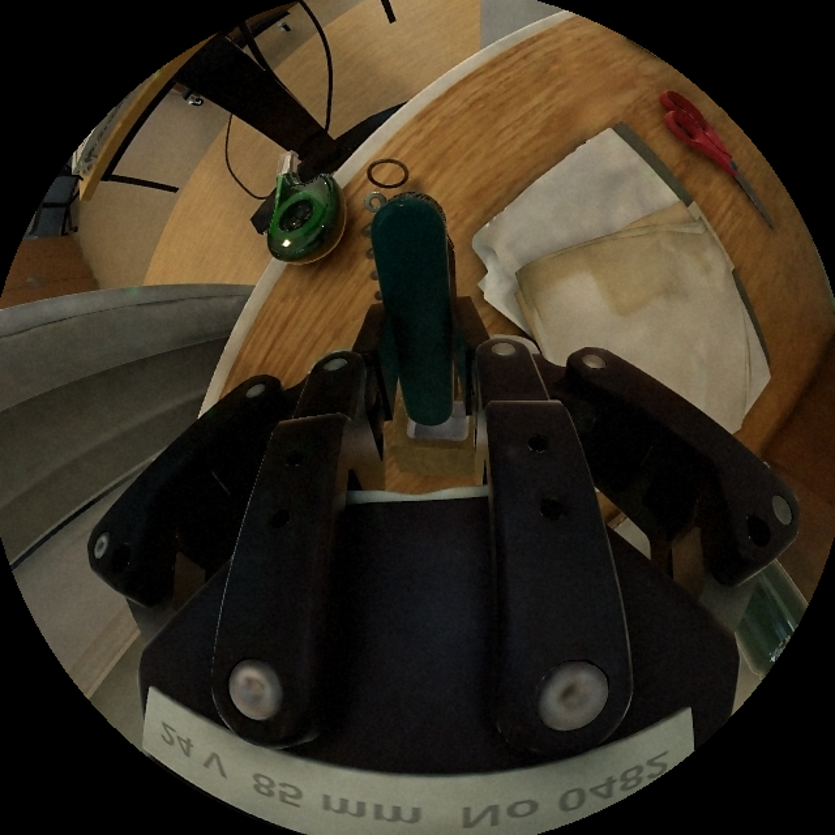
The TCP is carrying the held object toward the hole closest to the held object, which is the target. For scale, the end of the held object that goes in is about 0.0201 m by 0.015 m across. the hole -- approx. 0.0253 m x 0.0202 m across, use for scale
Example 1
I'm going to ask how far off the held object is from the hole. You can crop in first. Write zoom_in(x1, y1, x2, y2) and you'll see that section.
zoom_in(330, 230, 570, 470)
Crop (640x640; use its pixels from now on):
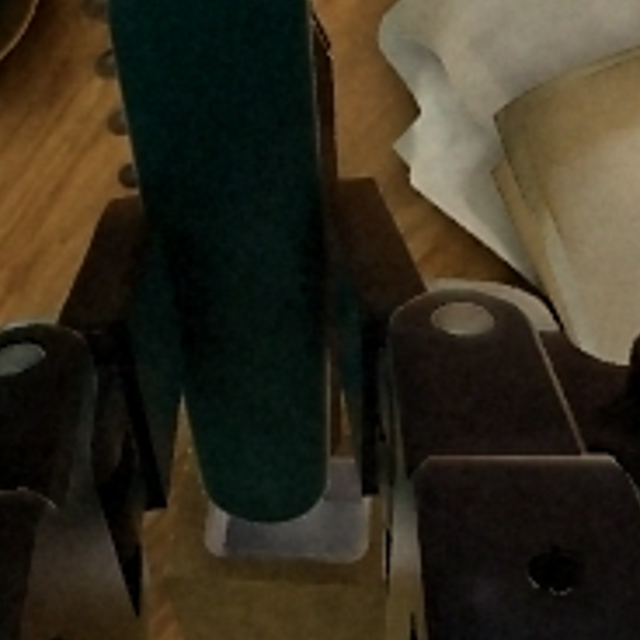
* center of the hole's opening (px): (289, 505)
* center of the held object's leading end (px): (270, 494)
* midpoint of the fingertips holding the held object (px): (250, 258)
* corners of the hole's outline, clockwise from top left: (224, 457), (364, 462), (361, 558), (208, 551)
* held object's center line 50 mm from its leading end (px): (237, 238)
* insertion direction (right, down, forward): [0.10, 0.59, 0.80]
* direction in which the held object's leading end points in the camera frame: [0.11, 0.62, 0.77]
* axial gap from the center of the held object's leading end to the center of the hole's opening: 4 mm
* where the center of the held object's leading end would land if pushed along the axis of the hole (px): (272, 509)
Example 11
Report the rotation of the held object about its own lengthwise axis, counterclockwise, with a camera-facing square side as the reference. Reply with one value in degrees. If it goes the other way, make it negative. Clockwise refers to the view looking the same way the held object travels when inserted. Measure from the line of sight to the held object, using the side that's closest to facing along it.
-8.9
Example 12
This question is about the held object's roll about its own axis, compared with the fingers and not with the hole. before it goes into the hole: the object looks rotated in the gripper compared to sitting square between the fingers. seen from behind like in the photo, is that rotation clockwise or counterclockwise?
clockwise
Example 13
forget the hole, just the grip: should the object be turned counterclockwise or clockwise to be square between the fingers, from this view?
counterclockwise
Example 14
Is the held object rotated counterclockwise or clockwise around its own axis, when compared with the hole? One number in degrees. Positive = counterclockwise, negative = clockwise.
2.2
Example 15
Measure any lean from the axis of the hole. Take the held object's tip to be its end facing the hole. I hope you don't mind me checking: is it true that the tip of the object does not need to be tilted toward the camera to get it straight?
Yes
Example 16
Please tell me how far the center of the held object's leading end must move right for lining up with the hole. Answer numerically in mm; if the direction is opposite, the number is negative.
3
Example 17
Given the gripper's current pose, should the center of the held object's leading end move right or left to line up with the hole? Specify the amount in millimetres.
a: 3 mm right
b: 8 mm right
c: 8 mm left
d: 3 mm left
a
